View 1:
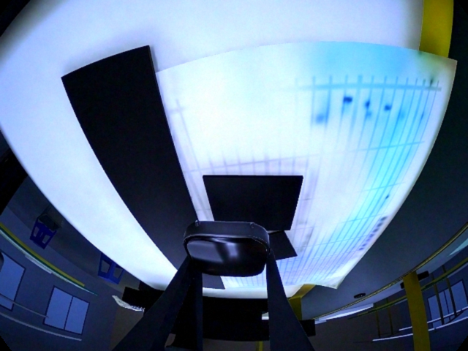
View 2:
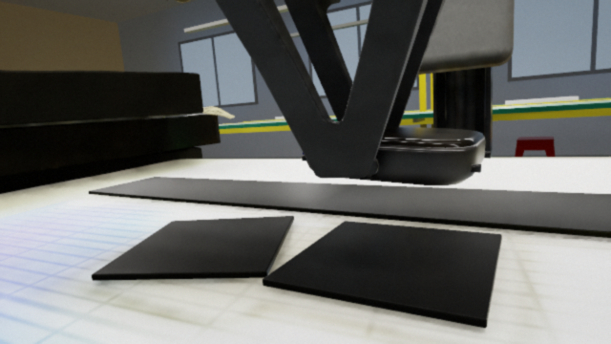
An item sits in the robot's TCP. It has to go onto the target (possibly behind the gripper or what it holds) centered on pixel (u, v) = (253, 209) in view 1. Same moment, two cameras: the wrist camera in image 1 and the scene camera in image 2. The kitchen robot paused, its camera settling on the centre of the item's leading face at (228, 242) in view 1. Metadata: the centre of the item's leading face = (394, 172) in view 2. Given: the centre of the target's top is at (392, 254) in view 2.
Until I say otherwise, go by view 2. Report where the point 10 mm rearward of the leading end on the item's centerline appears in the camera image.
(394, 140)

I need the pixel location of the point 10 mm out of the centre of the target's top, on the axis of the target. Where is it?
(391, 220)

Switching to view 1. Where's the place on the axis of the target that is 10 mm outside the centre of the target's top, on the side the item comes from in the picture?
(253, 223)

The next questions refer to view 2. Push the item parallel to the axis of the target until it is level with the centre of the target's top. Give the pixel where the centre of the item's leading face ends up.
(396, 237)

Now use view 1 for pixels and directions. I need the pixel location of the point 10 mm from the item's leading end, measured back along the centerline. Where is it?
(227, 258)

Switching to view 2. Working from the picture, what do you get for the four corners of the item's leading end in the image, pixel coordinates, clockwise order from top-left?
(302, 177), (352, 159), (479, 167), (460, 192)

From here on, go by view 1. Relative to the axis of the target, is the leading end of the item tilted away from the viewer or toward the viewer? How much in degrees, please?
Away, 2.9 degrees

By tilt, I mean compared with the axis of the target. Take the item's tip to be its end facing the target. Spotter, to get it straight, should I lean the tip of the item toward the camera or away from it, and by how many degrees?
Toward the camera, 2.9°

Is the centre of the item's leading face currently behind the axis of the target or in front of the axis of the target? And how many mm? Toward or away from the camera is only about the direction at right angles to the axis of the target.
Behind, 3.5 mm

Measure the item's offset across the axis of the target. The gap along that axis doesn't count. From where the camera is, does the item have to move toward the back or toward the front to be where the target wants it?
front

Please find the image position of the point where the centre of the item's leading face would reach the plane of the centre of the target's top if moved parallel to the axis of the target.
(231, 211)

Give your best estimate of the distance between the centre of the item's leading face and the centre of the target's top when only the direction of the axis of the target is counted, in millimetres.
21.1 mm

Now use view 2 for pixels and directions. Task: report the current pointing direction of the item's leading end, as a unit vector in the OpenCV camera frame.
[0.03, 0.98, 0.19]

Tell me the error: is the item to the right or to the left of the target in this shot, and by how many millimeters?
To the right, 1.3 millimeters

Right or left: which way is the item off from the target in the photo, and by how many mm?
Right, 1.3 mm
